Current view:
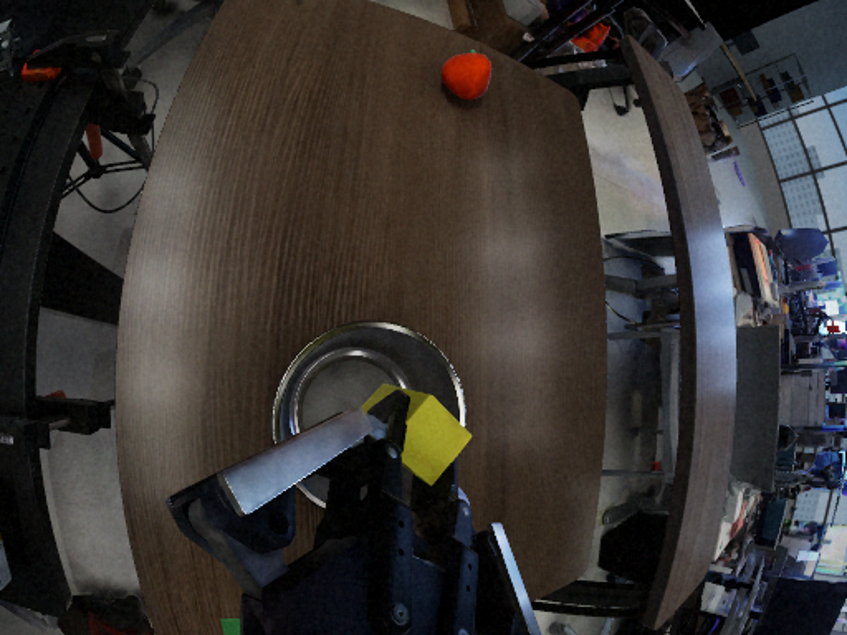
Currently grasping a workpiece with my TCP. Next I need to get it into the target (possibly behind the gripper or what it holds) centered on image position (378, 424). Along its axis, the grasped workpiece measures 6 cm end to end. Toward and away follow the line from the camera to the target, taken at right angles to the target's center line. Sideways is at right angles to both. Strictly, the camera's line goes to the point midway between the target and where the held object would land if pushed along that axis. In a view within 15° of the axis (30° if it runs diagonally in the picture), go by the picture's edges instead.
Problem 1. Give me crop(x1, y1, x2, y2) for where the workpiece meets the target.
crop(160, 270, 510, 620)
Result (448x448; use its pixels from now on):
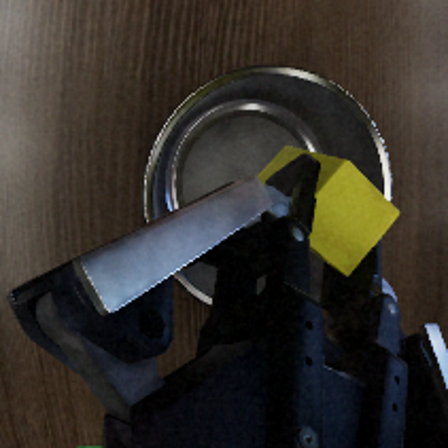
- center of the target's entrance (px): (279, 197)
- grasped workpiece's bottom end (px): (286, 190)
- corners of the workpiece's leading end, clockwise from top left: (286, 144), (329, 187), (287, 234), (241, 192)
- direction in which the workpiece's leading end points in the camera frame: [-0.44, 0.09, 0.89]
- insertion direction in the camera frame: [-0.45, 0.10, 0.89]
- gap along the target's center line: 1.8 mm
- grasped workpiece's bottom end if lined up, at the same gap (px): (280, 198)
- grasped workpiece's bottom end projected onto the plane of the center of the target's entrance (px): (285, 189)
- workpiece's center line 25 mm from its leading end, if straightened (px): (309, 199)
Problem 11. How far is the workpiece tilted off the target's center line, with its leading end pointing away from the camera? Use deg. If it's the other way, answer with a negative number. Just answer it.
0
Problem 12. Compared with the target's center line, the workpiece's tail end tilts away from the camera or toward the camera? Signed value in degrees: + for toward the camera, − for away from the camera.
0
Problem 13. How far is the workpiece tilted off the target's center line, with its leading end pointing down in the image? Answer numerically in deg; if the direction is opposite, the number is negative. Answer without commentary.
-1
